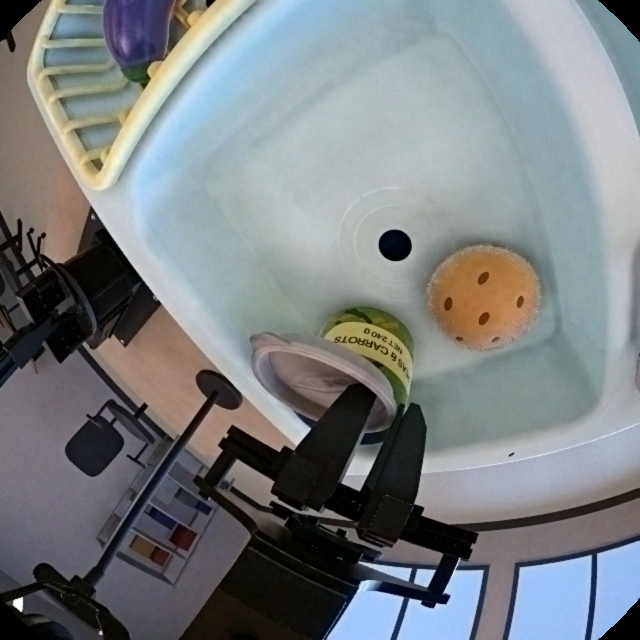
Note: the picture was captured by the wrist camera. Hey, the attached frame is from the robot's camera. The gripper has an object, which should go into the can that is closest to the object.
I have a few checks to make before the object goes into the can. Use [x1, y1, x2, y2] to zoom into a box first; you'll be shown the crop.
[150, 190, 500, 540]
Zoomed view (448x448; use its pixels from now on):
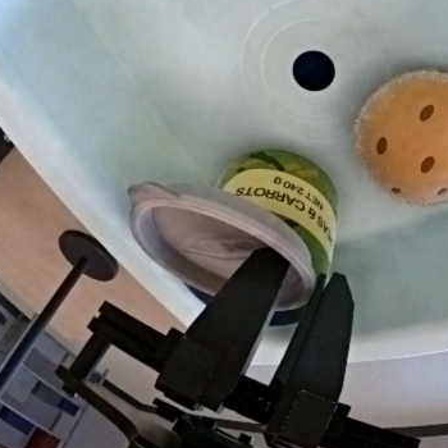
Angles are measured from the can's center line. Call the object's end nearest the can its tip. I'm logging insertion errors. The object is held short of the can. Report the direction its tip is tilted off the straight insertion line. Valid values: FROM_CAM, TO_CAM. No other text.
TO_CAM
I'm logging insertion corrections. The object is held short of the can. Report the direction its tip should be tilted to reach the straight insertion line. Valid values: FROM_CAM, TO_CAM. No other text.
FROM_CAM
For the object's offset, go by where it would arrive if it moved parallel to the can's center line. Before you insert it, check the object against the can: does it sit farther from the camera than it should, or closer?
Closer
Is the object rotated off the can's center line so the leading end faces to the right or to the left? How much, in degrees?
right, 2 degrees
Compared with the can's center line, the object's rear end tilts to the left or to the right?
left
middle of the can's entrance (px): (248, 287)
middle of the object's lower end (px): (227, 241)
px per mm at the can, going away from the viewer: 1.3
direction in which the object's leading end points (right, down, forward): [0.38, -0.72, 0.58]
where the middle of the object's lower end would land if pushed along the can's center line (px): (233, 225)
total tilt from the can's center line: 13 degrees
